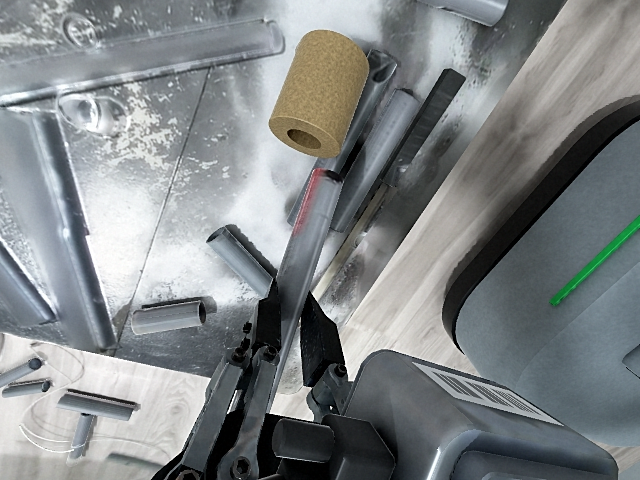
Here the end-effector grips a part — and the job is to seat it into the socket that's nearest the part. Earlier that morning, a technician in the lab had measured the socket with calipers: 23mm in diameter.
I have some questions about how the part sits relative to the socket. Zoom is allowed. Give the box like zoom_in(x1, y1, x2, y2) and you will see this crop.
zoom_in(200, 110, 400, 310)
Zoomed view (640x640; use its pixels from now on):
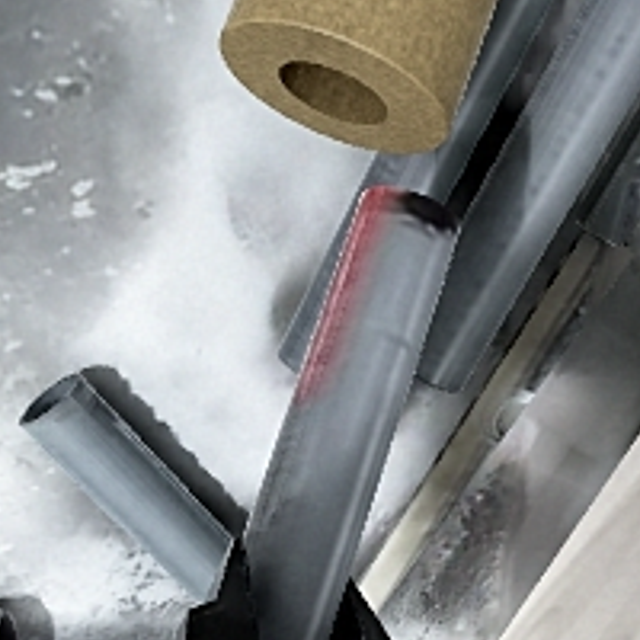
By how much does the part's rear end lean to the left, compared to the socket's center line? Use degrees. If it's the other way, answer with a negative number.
-1.2
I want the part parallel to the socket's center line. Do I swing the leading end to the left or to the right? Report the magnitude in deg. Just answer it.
1.2° right
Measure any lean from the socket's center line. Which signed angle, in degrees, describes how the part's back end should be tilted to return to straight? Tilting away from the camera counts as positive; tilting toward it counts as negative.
+5.6°
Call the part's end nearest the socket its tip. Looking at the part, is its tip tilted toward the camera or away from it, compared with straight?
away
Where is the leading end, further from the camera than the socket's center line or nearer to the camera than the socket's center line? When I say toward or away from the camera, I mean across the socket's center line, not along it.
further
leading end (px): (410, 213)
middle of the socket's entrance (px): (333, 94)
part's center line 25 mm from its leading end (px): (373, 324)
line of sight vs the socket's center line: 68.0°
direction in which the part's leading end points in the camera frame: [0.30, -0.93, 0.19]
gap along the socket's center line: 15 mm
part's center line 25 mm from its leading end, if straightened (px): (369, 325)
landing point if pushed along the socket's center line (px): (434, 149)
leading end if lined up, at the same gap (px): (308, 161)
